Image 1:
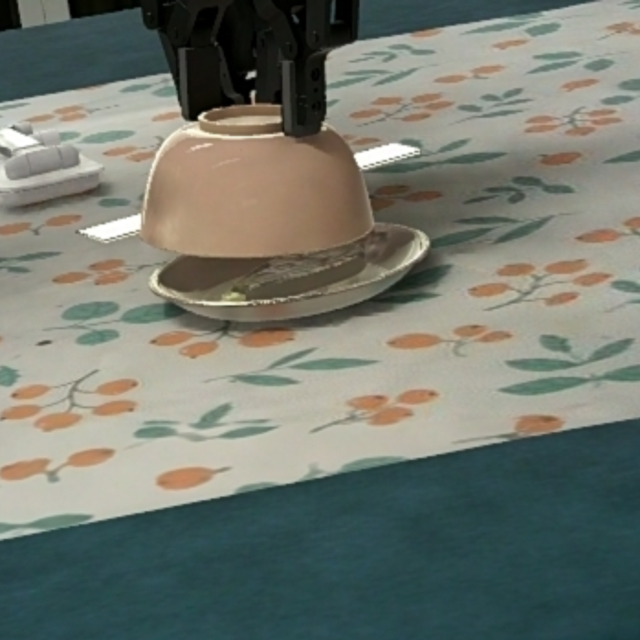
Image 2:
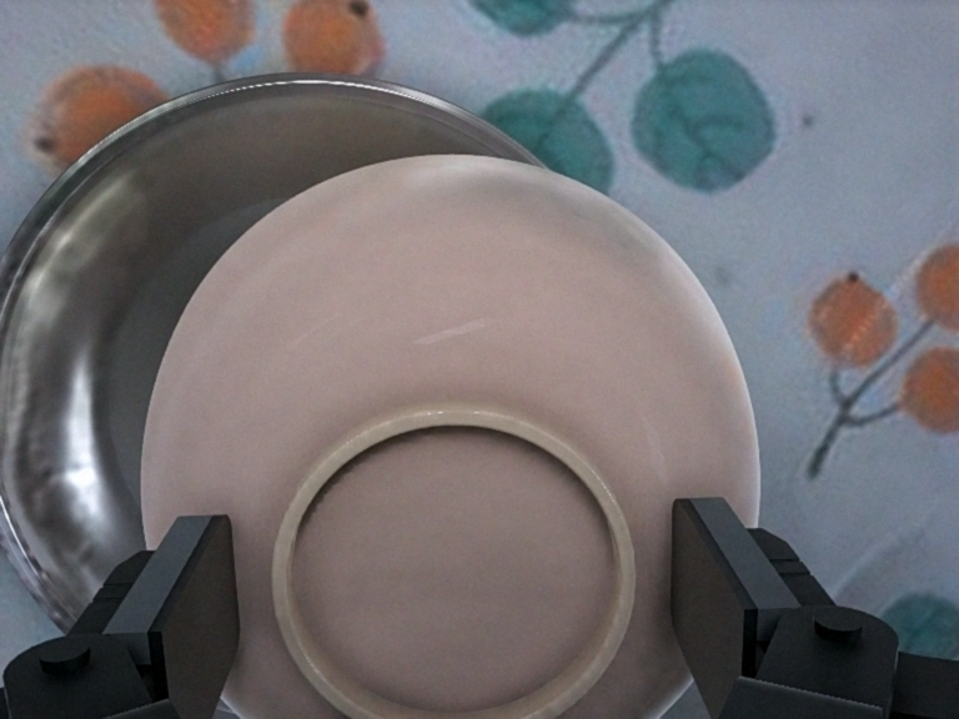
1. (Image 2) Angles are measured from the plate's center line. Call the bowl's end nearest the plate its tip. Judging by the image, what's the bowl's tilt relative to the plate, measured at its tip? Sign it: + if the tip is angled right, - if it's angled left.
3°
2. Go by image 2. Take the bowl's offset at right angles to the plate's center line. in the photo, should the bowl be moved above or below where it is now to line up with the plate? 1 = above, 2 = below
1
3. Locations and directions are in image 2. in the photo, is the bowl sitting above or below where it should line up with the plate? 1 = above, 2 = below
2
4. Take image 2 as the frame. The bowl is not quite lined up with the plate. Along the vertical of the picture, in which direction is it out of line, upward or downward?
Downward
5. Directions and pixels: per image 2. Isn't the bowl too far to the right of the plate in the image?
Yes
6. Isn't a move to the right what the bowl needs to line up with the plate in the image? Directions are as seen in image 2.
No
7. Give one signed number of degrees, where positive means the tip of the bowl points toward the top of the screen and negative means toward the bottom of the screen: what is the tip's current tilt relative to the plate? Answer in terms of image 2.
5
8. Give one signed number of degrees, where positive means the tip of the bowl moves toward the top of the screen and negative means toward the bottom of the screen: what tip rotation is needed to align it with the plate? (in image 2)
-5
